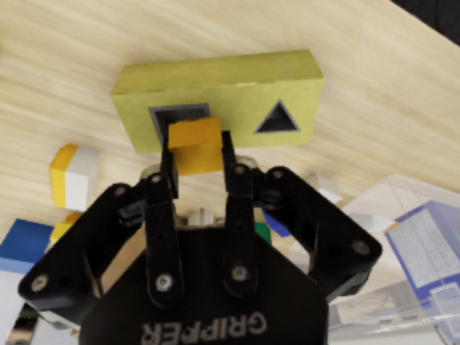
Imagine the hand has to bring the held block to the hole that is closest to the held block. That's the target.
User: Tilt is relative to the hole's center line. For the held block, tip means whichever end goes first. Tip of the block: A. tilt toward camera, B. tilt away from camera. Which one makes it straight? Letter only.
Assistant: B
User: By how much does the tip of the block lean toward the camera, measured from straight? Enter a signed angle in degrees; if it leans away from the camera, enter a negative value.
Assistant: 5°
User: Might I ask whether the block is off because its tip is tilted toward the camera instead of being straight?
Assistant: Yes
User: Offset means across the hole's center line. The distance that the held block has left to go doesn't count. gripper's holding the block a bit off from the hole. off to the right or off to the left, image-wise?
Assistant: to the right
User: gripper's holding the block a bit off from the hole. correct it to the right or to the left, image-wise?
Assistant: to the left
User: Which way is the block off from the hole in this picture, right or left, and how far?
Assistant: Right, 10.0 mm
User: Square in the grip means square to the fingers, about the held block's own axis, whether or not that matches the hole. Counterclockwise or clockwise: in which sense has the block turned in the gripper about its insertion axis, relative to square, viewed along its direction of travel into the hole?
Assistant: Counterclockwise
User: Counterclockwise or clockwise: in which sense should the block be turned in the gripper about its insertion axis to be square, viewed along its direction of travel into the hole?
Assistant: Clockwise
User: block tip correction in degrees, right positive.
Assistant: 7
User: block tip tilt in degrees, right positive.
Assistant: -7
